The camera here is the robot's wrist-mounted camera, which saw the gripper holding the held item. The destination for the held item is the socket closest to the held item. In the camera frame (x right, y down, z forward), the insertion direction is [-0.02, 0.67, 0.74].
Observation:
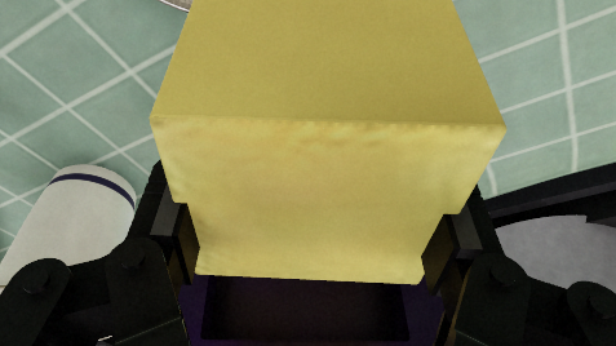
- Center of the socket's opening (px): x=303, y=252
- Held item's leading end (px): x=307, y=195
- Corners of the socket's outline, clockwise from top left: x=221, y=184, x=381, y=186, x=410, y=341, x=199, y=339
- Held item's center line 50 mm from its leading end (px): x=317, y=89
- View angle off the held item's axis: 37 degrees
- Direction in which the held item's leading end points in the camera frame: [-0.03, 0.66, 0.75]
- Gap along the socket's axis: 25.3 mm
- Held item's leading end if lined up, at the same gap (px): x=306, y=215
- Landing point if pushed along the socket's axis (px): x=304, y=232

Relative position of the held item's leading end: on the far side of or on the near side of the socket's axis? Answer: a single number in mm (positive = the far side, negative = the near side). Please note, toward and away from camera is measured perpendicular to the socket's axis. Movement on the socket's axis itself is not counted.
+9.4

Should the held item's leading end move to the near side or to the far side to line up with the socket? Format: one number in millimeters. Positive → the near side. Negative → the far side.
+9.4

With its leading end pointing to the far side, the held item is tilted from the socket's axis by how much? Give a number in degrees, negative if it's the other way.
+1

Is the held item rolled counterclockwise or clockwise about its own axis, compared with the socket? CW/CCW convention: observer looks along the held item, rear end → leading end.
Clockwise

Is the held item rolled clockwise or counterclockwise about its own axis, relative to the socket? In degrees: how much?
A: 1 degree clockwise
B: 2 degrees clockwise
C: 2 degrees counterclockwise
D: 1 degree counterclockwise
B

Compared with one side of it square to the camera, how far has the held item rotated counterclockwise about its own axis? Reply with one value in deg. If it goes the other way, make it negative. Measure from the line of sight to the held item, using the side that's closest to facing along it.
+4
